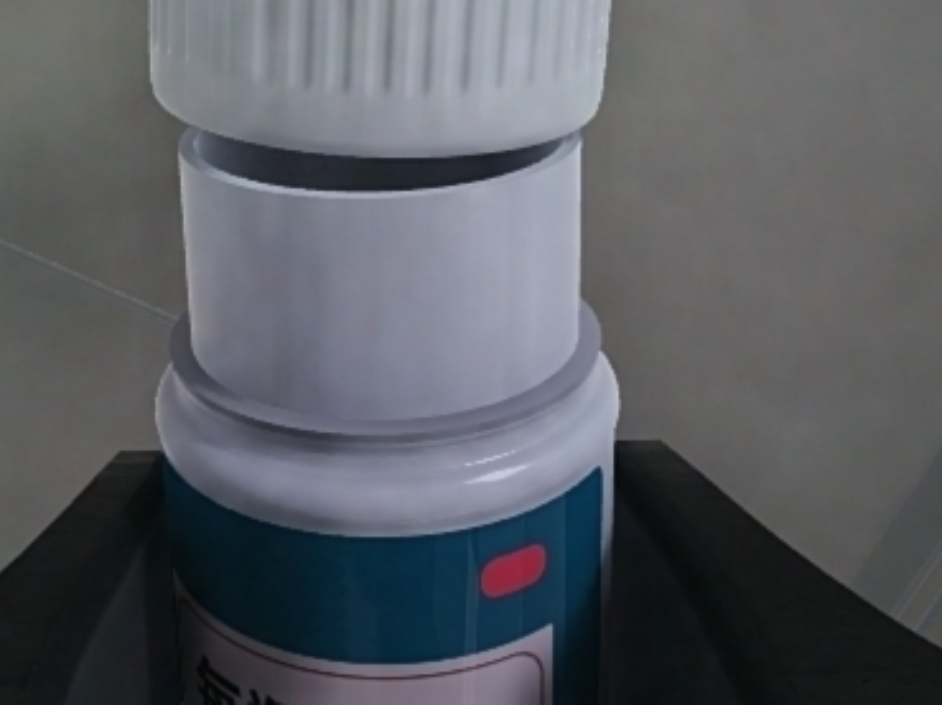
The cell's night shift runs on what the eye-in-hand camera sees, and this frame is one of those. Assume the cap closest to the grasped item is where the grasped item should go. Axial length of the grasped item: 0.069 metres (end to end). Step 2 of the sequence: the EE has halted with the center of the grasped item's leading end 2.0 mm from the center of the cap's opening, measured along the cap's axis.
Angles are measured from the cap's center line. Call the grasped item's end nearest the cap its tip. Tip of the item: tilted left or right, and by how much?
Left by 3.7°
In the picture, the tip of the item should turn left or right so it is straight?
right
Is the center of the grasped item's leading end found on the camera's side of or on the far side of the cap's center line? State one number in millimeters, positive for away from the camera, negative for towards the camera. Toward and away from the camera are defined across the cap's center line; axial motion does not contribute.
-5
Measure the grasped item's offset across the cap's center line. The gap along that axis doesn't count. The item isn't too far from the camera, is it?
No, it isn't.
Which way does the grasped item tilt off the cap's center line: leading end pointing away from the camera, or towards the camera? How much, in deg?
Away, 0.6 deg
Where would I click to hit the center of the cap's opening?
(375, 89)
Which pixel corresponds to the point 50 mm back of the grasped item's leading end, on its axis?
(394, 682)
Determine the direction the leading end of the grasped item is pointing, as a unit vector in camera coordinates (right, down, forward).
[-0.03, -0.97, -0.25]
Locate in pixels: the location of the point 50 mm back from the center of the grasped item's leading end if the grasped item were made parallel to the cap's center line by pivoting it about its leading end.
(357, 677)
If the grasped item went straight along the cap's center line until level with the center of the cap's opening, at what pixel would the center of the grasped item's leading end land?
(380, 107)
